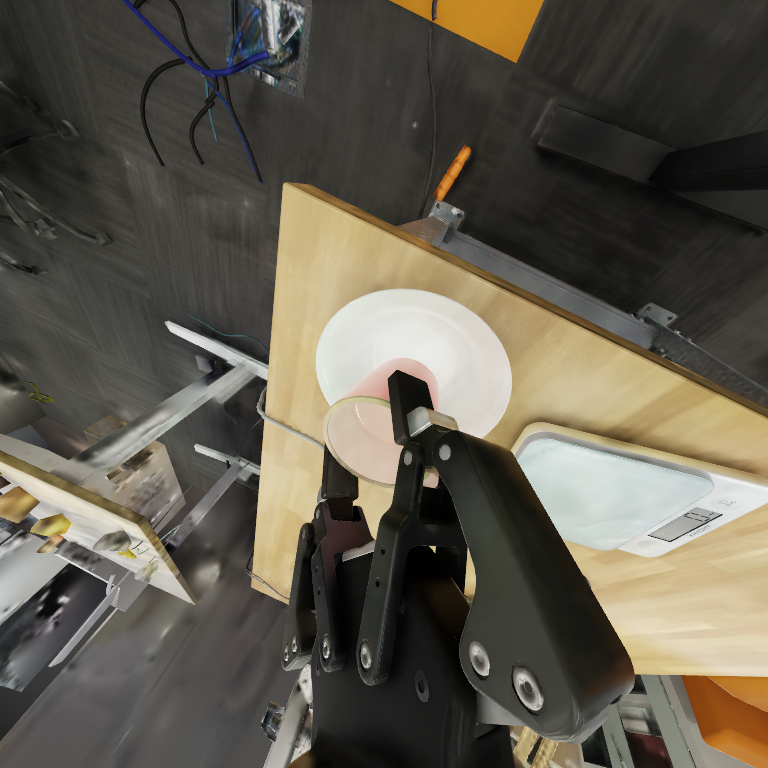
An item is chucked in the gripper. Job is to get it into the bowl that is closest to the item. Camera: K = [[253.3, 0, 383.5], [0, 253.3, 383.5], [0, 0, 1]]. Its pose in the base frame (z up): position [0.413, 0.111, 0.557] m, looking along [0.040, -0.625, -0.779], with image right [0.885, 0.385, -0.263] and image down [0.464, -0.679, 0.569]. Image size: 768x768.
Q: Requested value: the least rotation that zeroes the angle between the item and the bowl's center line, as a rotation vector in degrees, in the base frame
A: [2, 5, 0]

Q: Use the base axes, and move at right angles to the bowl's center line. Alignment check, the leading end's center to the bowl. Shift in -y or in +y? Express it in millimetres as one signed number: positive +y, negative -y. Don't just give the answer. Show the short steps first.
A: Move right ≈ -0.8 mm, along [0.98, 0.20, 0.00]
Move away from the camera ≈ 11.3 mm, along [0.20, -0.98, 0.00]
y: -0.8 × 0.2 + 11.3 × -0.98 = -11.2 mm
Final answer: -11.2

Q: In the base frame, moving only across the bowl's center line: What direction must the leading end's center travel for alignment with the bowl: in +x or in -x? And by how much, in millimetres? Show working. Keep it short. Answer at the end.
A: Move right ≈ -0.8 mm, along [0.98, 0.20, 0.00]
Move away from the camera ≈ 11.3 mm, along [0.20, -0.98, 0.00]
x: -0.8 × 0.98 + 11.3 × 0.2 = 1.5 mm
Final answer: +x, 1.5 mm

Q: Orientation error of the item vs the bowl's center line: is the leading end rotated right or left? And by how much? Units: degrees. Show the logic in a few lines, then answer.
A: Leading end at [406, 386]
50 mm back along its center line: [384, 428]
If it were straight, that would be at [390, 434]
The difference has a component of 6.9 px left
At about 1.66 px/mm, that's 6.9 / 1.66 = 4.2 mm
Its rear end leans asin(4.2 / 50) = 5° that way, so its leading end points right
Final answer: Right, 5 deg

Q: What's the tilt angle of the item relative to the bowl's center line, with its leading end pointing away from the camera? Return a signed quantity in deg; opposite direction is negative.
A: +3

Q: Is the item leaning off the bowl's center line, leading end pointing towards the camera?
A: No

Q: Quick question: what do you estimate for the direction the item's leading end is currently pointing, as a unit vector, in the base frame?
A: [0.09, -0.03, -1.00]

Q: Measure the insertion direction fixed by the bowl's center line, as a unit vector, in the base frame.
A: [0.00, 0.00, -1.00]

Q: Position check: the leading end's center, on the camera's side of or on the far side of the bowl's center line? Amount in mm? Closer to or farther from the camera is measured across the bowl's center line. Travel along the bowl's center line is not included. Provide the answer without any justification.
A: Camera's side, 11.3 mm
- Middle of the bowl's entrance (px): [404, 388]
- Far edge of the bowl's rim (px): [385, 445]
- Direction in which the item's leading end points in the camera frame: [0.33, -0.50, 0.80]
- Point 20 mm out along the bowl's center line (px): [399, 404]
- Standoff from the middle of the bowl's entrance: 10.8 mm
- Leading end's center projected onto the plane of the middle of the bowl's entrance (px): [408, 378]
